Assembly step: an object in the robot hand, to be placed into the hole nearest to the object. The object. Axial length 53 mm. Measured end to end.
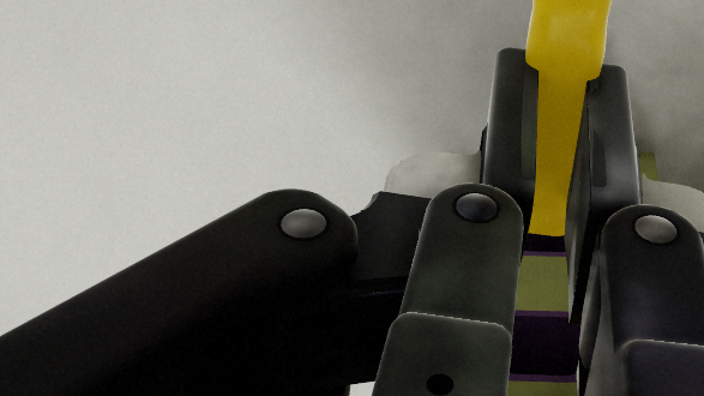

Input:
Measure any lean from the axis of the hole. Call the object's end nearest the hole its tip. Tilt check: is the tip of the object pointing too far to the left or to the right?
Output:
left
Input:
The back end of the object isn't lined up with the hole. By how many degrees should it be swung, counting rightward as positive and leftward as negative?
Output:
-6°
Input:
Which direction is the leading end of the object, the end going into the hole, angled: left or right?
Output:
left
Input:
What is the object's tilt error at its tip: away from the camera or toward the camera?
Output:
The tip is off by 9° away from the camera.
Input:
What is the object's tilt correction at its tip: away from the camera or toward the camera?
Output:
The tip needs 9° toward the camera.
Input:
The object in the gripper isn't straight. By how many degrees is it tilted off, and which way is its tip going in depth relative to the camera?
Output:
9°, tip away from the camera
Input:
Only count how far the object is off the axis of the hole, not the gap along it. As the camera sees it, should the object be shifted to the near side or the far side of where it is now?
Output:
the near side
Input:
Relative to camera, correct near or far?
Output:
Near
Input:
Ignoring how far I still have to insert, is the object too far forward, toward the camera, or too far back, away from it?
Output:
It's too far back.
